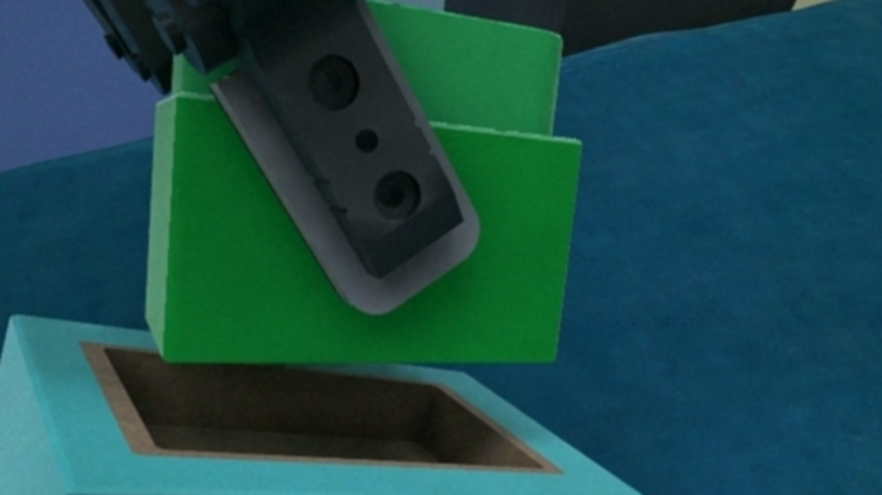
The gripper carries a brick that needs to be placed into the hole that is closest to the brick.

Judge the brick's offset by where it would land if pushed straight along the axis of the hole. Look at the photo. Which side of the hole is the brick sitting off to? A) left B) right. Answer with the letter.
A
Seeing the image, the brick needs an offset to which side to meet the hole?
The right
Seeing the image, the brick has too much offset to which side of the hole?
The left
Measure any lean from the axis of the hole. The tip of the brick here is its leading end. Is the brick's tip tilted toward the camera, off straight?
Yes.
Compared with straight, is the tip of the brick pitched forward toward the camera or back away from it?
The tip is pitched forward toward the camera.
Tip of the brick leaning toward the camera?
Yes
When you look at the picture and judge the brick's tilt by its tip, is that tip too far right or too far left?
The tip is too far right.
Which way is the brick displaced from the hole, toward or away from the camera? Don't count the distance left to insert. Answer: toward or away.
away
